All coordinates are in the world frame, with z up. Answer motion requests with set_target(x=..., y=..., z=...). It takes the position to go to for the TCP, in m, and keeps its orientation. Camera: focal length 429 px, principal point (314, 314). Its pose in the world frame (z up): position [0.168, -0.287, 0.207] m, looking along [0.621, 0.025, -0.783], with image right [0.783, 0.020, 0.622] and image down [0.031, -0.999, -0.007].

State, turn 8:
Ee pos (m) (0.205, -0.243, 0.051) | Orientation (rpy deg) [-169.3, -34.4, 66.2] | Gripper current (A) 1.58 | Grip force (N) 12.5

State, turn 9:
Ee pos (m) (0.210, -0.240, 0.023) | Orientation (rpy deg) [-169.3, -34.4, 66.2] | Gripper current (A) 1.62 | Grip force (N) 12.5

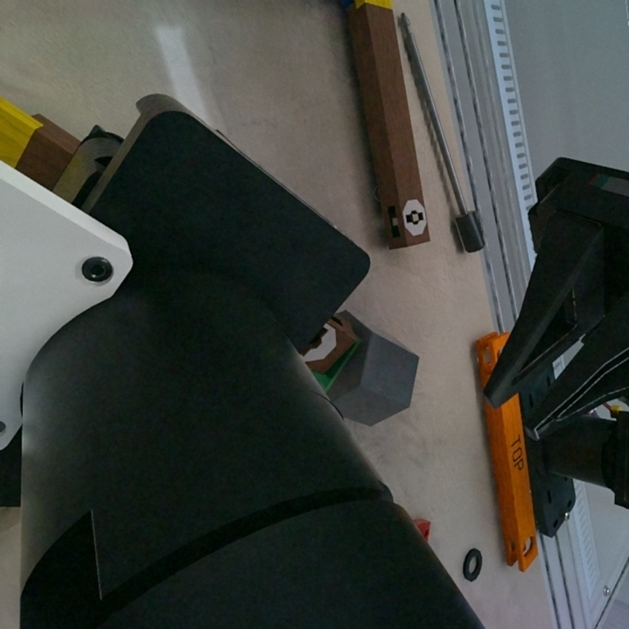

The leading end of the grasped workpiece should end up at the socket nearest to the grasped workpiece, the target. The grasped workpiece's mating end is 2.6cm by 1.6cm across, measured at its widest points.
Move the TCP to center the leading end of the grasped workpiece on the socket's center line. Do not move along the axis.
set_target(x=0.209, y=-0.243, z=0.018)

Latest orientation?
[-169.3, -34.4, 66.2]
